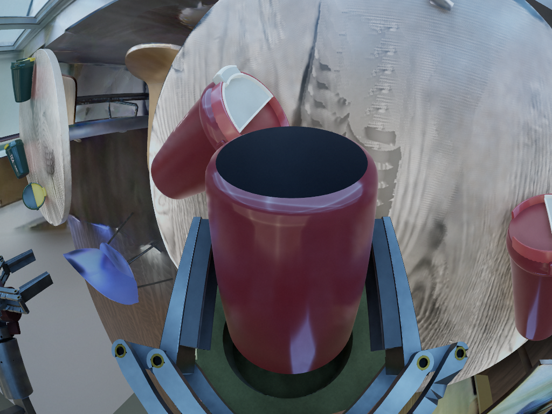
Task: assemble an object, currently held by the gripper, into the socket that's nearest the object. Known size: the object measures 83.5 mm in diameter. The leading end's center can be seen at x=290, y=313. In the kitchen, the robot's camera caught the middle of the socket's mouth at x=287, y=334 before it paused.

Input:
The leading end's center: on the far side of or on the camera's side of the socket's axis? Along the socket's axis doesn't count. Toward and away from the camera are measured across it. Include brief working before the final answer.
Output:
Leading end at x=290, y=313, socket at x=287, y=334
Gap along the axis ≈ 8.9 mm
Pushed straight in, it lands at x=290, y=317
Its miss has a component of 17.0 px away from the camera
Scale that way ≈ 1.37 px/mm
Offset = 17.0 / 1.37 = 12.4 mm
Final answer: far side
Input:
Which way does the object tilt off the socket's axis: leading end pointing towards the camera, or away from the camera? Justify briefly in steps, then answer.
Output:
If it were straight, the object would be seen about 19° from end-on
It's seen about 27° from end-on
Its tail end leans 27 - 19 = 8° away from the camera, so its leading end points towards the camera
Final answer: towards
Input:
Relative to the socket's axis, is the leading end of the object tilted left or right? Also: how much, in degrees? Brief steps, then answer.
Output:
Leading end at x=290, y=313
50 mm back along its center line: x=291, y=267
If it were straight, that would be at x=290, y=279
The difference has a component of 1.2 px right
At about 2.02 px/mm, that's 1.2 / 2.02 = 0.6 mm
Its tail end leans asin(0.6 / 50) = 1° that way, so its leading end points left
Final answer: left, 1°
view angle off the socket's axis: 15°
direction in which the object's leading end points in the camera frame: [0.04, 0.78, 0.63]
